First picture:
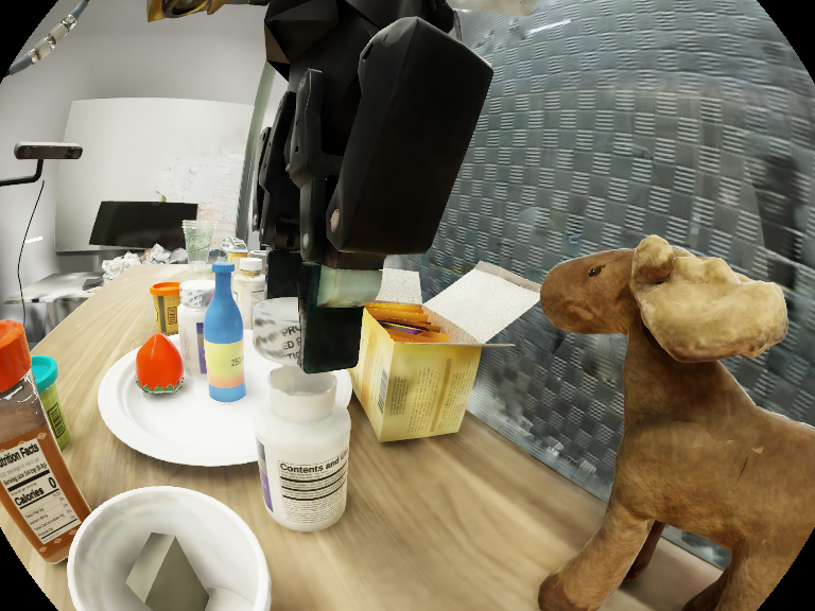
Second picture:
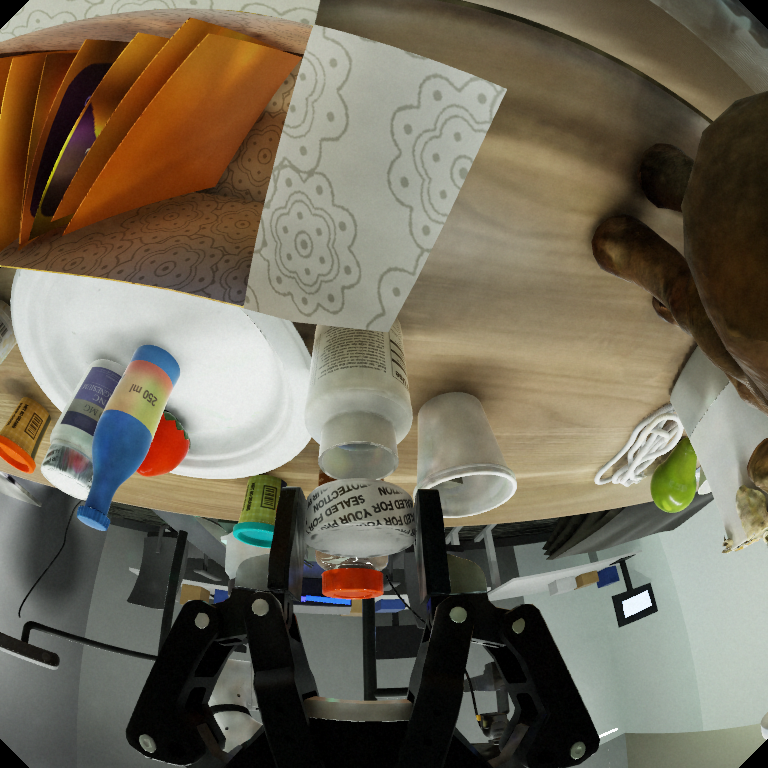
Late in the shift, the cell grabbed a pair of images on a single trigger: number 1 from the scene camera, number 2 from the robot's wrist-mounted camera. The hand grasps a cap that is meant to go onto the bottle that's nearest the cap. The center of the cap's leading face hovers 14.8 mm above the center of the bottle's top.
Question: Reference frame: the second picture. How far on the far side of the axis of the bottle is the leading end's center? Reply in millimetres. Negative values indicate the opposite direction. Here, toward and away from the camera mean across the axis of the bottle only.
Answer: 2.2
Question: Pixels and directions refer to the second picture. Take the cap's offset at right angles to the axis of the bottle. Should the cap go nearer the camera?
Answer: Yes
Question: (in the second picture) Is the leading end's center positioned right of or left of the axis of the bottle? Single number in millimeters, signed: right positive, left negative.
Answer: 0.3
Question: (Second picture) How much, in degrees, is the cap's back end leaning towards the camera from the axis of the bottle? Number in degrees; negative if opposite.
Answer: 1
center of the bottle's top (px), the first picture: (302, 378)
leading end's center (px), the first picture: (298, 347)
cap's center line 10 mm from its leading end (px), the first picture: (299, 324)
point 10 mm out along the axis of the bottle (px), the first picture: (302, 357)
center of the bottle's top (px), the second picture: (358, 464)
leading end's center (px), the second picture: (359, 501)
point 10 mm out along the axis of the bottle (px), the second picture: (358, 487)
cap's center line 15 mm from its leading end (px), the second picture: (359, 539)
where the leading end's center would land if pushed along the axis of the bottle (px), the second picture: (359, 467)
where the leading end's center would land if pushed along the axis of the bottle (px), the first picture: (297, 379)
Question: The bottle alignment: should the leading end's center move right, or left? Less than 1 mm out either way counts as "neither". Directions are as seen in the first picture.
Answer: right
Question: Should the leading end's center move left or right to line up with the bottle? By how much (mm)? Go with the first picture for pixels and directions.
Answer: right, 1.9 mm
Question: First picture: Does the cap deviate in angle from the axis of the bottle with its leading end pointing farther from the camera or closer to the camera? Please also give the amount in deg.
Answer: closer, 1°
